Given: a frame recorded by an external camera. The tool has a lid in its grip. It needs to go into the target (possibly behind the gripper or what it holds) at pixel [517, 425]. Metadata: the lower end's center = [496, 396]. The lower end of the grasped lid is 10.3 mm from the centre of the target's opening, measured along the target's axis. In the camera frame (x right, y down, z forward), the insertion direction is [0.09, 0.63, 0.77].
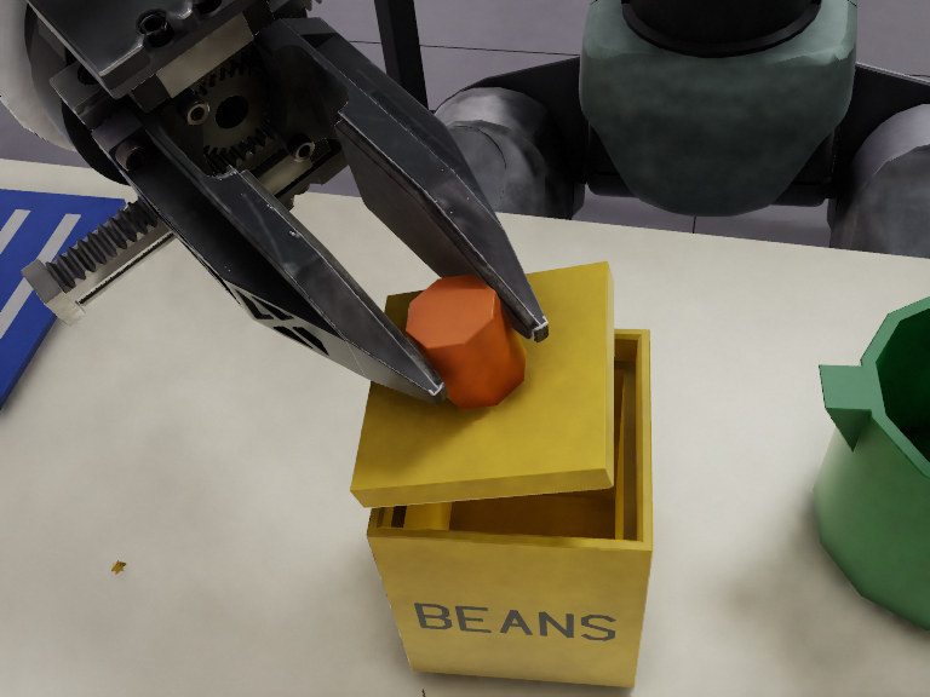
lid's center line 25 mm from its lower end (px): [451, 313]
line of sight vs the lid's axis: 39.7°
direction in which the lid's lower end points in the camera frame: [0.33, 0.60, 0.73]
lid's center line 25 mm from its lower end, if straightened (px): [487, 307]
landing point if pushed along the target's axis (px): [499, 427]

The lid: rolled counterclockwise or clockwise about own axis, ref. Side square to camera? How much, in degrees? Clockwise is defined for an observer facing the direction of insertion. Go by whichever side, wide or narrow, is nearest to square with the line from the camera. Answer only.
clockwise, 27.2°

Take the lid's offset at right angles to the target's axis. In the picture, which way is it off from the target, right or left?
left

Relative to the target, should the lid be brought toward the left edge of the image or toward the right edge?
It should be brought toward the right edge.

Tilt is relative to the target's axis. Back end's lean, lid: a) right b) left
b

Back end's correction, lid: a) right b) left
a
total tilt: 14.2°
